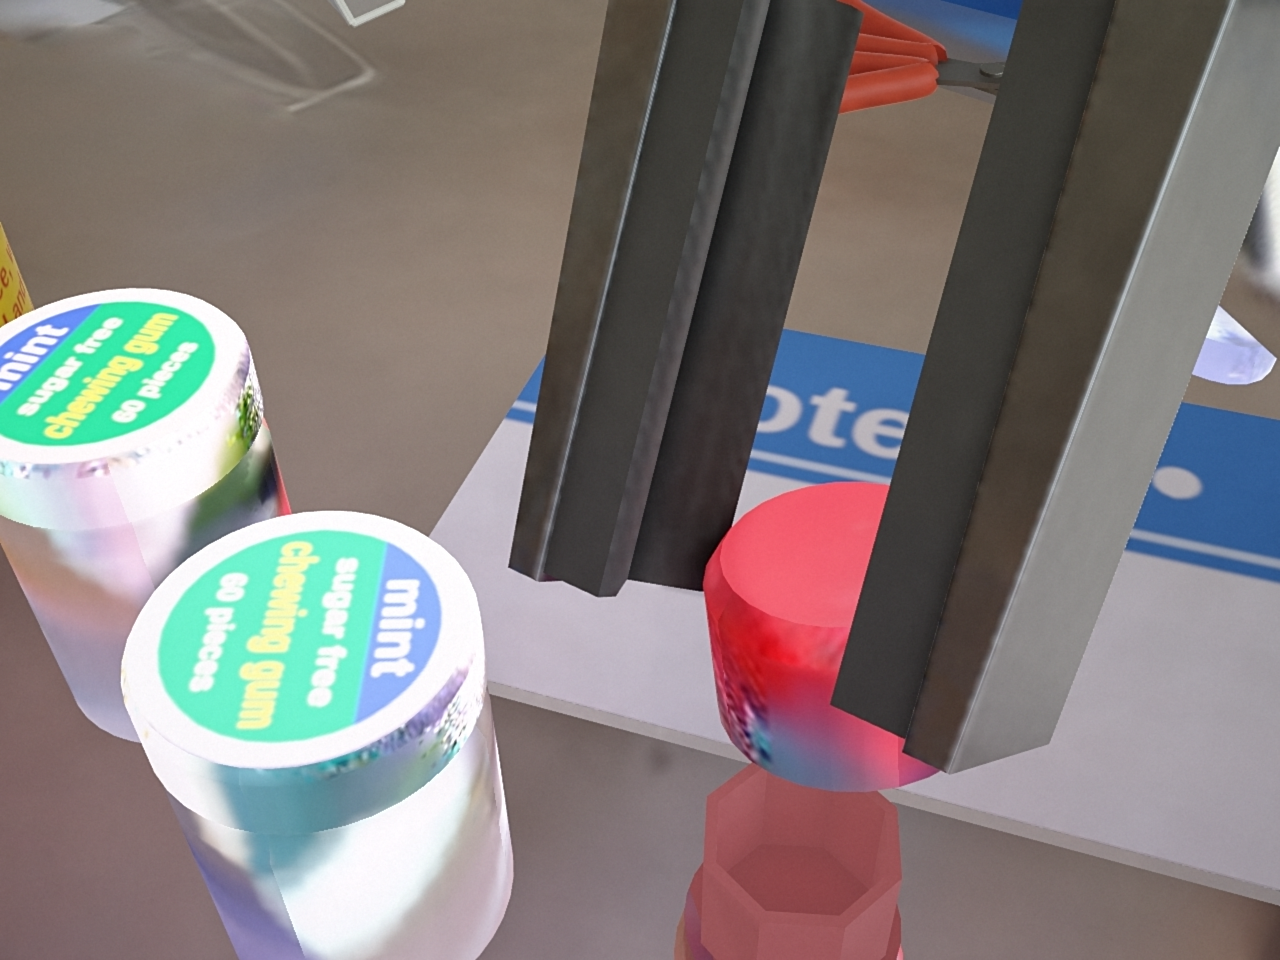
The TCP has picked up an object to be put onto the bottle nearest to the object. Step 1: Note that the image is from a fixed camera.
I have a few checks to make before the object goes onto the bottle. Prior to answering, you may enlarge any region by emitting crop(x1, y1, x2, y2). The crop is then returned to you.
crop(500, 360, 1100, 960)
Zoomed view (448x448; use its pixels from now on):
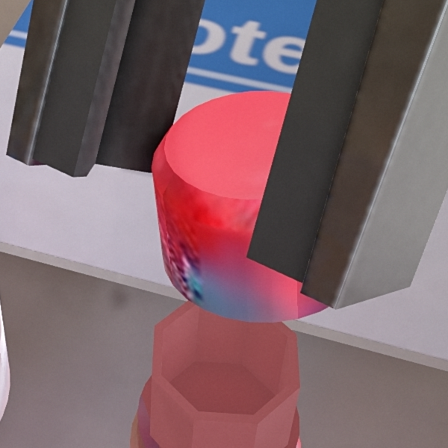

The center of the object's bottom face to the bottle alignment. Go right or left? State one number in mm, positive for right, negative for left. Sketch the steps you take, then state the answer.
Leading end at (263, 251), bottle at (225, 355)
Gap along the axis ≈ 18.5 mm
Pushed straight on, it lands at (252, 325)
Its miss has a component of 22.8 px right
Scale that way ≈ 6.57 px/mm
Offset = 22.8 / 6.57 = 3.5 mm
Answer: -3.5

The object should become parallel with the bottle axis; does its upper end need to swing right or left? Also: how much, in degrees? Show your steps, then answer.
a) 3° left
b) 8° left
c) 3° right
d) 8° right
Leading end at (263, 251)
20 mm back along its center line: (257, 137)
If it were straight, that would be at (276, 155)
The difference has a component of 21.9 px left
At about 7.68 px/mm, that's 21.9 / 7.68 = 2.9 mm
Its upper end leans asin(2.9 / 20) = 8° that way, so its leading end points right
Answer: d

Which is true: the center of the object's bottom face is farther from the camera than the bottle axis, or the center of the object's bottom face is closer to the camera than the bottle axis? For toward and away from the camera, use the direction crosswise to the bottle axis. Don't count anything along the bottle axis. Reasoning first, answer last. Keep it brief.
Leading end at (263, 251), bottle at (225, 355)
Gap along the axis ≈ 18.5 mm
Pushed straight on, it lands at (252, 325)
Its miss has a component of 34.3 px farther from the camera
Scale that way ≈ 5.51 px/mm
Offset = 34.3 / 5.51 = 6.2 mm
Answer: farther

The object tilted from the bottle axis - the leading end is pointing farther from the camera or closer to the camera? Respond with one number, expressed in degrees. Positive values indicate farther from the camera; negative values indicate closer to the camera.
-9

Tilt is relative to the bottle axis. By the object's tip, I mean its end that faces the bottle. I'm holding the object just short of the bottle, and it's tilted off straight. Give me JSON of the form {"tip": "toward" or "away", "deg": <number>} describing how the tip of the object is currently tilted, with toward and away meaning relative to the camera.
{"tip": "toward", "deg": 9}

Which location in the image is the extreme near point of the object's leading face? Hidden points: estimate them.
(251, 324)
